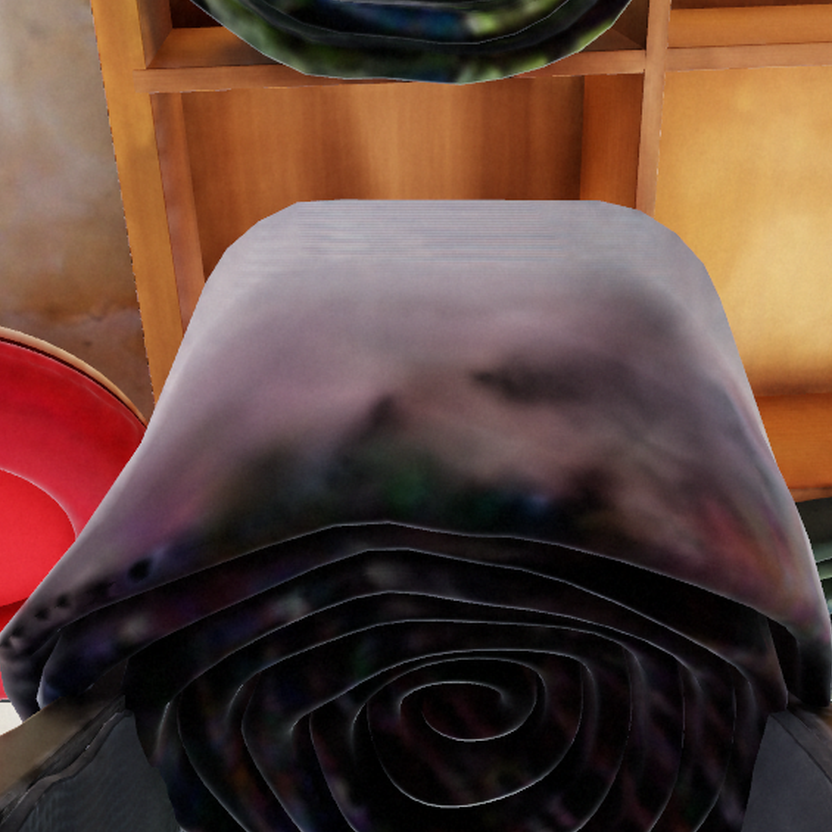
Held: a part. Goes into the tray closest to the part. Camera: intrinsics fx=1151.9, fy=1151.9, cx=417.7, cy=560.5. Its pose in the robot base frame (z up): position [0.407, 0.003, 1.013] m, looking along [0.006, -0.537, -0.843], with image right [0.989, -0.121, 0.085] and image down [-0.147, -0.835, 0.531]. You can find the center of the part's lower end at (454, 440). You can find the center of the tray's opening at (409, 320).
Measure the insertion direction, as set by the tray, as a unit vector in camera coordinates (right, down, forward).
[-0.08, -0.53, 0.84]
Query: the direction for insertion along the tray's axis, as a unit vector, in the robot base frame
[0.00, 0.00, -1.00]
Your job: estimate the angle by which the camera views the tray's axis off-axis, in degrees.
21°
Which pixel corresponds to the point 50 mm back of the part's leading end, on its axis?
(447, 666)
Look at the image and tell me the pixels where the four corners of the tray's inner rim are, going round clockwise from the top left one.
(148, 90), (650, 70), (616, 501), (208, 527)
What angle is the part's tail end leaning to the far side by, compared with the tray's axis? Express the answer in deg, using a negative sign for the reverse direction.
7
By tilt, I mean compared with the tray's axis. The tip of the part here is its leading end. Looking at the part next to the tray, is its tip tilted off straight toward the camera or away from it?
Its tip is tilted off toward the camera.
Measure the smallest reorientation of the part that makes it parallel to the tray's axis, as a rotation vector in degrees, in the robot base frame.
[-8, 8, 0]
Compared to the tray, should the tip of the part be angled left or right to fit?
Left.
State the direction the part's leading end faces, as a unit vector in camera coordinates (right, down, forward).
[0.04, -0.65, 0.76]
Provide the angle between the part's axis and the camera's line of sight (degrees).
35°
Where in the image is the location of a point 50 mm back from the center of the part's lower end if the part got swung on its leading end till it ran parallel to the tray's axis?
(499, 620)
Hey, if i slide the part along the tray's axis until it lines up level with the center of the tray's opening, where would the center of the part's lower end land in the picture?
(433, 358)
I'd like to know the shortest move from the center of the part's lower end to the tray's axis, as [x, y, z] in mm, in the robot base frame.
[-3.6, 8.1, 0.0]
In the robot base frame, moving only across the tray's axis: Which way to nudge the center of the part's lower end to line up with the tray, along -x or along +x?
-x
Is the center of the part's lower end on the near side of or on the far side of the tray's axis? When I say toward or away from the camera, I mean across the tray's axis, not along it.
Far side
